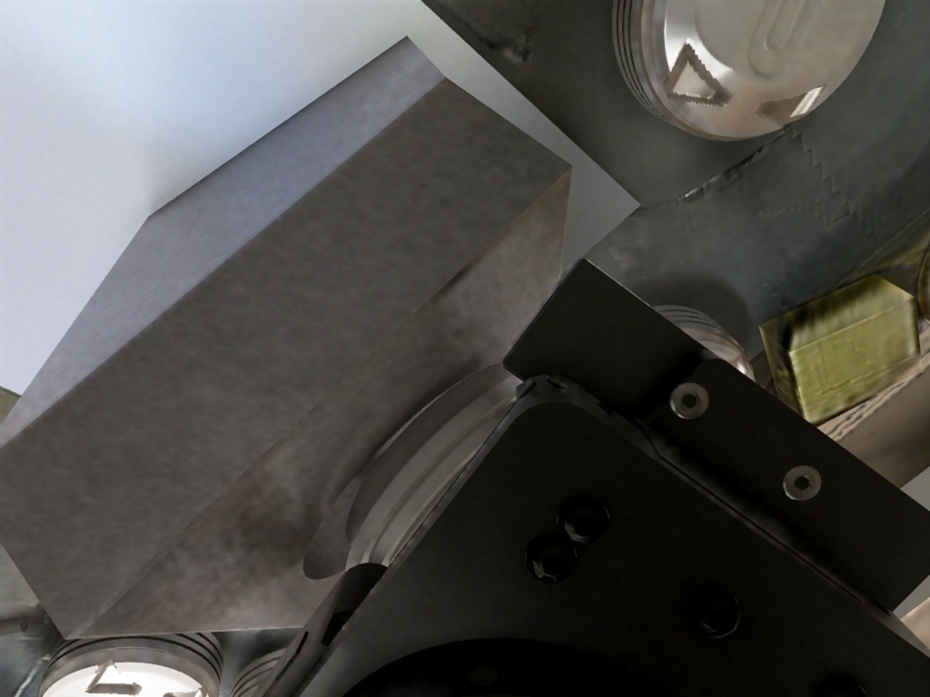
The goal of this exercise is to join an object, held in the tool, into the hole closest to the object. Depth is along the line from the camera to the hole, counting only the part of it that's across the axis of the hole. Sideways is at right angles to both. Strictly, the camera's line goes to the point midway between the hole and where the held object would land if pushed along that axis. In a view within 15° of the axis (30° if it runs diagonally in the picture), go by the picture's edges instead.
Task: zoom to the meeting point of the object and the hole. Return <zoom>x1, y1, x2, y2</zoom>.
<zoom>190, 160, 660, 630</zoom>
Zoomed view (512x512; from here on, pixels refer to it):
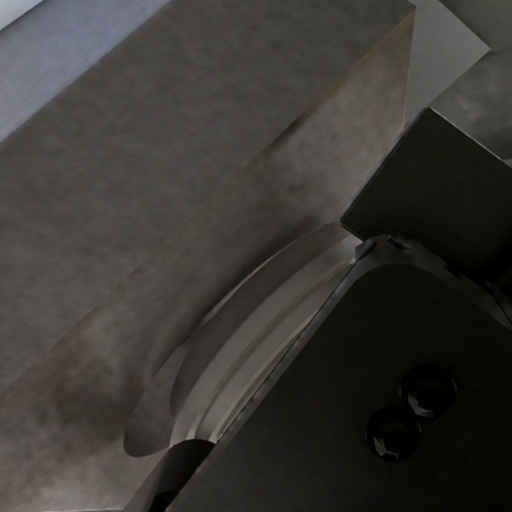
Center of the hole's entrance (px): (248,340)
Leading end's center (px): (282,326)
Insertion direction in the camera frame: [-0.71, -0.63, 0.32]
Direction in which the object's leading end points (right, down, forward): [-0.67, -0.60, 0.45]
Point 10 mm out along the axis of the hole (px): (274,366)
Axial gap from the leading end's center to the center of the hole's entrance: 6.8 mm
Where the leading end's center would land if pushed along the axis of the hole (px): (264,309)
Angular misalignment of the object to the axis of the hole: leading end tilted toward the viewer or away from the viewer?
Away
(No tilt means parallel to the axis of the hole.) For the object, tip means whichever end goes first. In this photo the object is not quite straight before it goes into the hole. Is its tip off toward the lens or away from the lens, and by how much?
Away from the lens, 7.6°
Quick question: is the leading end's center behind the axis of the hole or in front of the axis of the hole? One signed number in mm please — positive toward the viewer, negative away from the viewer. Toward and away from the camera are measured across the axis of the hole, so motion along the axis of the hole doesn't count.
+11.0
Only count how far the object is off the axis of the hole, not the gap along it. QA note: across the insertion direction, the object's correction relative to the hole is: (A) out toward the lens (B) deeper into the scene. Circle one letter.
B
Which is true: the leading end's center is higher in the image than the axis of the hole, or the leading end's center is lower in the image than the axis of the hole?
Higher
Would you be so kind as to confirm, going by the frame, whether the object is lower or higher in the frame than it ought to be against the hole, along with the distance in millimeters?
Higher, 8.8 mm
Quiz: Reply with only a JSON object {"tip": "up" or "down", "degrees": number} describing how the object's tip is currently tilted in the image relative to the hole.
{"tip": "up", "degrees": 1.7}
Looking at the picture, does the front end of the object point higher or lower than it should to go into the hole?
higher
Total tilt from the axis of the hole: 7.7°
